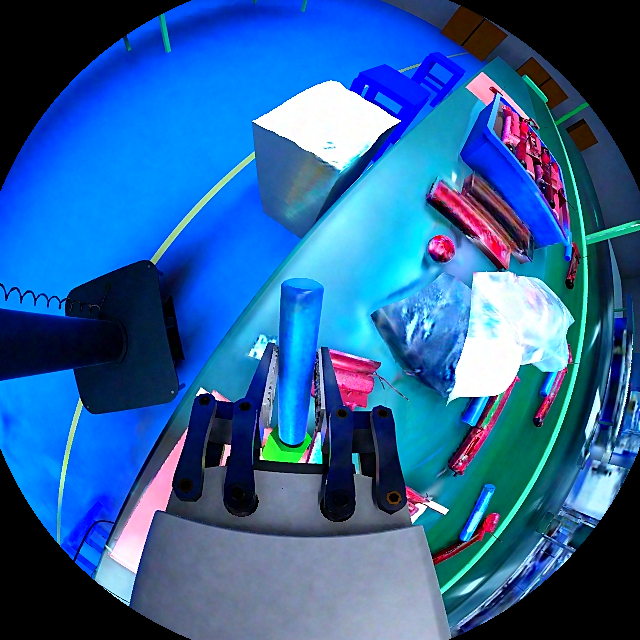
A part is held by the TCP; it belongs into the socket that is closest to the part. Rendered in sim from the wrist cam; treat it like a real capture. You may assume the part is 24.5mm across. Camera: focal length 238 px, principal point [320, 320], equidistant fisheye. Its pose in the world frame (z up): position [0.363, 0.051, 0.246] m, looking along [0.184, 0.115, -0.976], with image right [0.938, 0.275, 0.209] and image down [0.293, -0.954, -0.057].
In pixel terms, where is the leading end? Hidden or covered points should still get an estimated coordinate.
[292, 434]

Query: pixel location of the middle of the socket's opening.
[291, 436]

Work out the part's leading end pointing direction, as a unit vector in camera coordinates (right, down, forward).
[-0.11, 0.88, 0.46]

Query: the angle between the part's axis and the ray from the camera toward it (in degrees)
35 degrees

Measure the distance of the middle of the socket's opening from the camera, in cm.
22.8 cm

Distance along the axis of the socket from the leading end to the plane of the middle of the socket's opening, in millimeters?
3.7 mm

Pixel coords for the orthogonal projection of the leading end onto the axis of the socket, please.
[292, 434]

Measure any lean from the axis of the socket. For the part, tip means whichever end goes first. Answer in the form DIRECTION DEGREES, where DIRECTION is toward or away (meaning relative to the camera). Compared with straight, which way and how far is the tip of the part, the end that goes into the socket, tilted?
away 6

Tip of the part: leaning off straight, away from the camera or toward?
Away

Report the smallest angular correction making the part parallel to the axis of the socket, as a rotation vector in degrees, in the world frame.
[-1, 7, -12]

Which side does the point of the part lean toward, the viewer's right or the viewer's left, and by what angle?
The viewer's right, 13°

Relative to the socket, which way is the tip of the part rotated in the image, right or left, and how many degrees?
Right, 13 degrees

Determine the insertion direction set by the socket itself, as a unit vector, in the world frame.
[0.00, -0.86, -0.51]

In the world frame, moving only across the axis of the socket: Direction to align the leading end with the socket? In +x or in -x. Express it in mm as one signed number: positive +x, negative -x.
0.1
